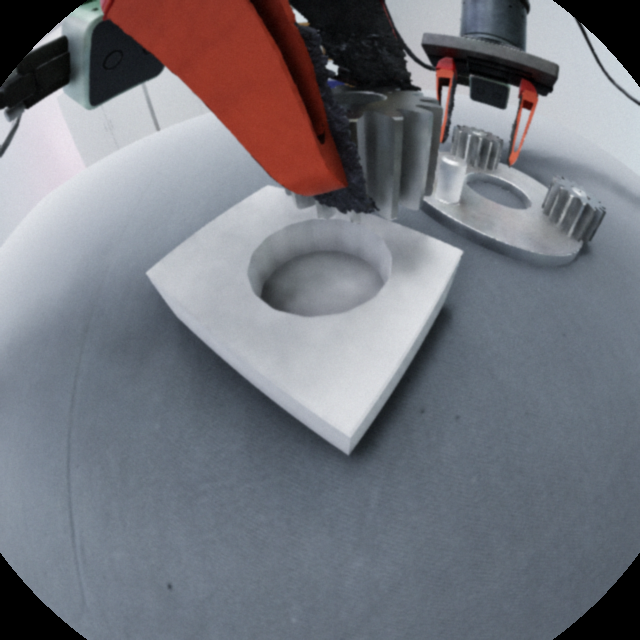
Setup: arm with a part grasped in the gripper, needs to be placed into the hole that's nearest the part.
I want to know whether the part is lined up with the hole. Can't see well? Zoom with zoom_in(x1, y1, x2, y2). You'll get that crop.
zoom_in(140, 40, 520, 420)
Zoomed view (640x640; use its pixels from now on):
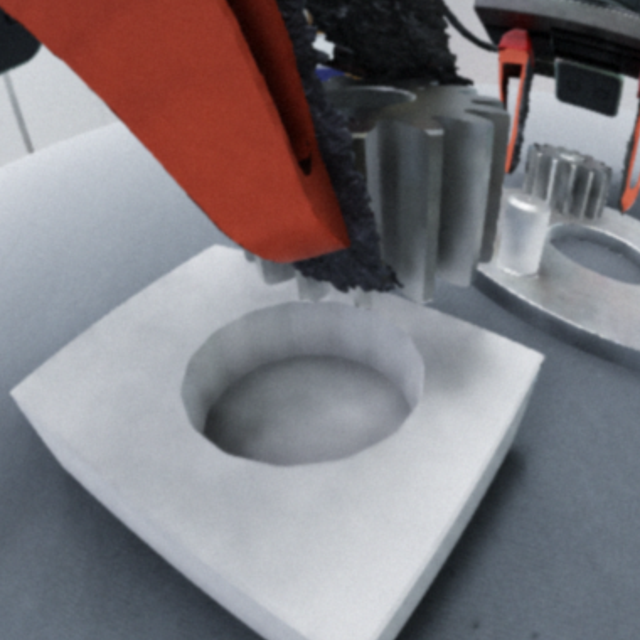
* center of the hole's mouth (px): (300, 367)
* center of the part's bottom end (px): (368, 235)
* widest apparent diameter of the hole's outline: 242 px
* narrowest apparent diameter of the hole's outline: 163 px
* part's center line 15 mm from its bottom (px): (364, 155)
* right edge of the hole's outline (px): (423, 363)
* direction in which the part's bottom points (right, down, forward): [0.12, 0.52, 0.85]
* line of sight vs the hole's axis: 49°
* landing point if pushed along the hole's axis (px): (368, 323)
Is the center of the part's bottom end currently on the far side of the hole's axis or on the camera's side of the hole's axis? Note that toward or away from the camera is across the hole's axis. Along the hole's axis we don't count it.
far side
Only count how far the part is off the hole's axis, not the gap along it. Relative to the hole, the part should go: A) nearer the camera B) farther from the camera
A
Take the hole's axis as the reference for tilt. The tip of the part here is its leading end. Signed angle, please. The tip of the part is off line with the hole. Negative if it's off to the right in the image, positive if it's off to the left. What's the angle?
-2°
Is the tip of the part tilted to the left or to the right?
The tip is tilted to the right.
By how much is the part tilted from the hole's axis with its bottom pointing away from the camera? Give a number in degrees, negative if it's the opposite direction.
4
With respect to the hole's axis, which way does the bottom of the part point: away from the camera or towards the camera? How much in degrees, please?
4° away
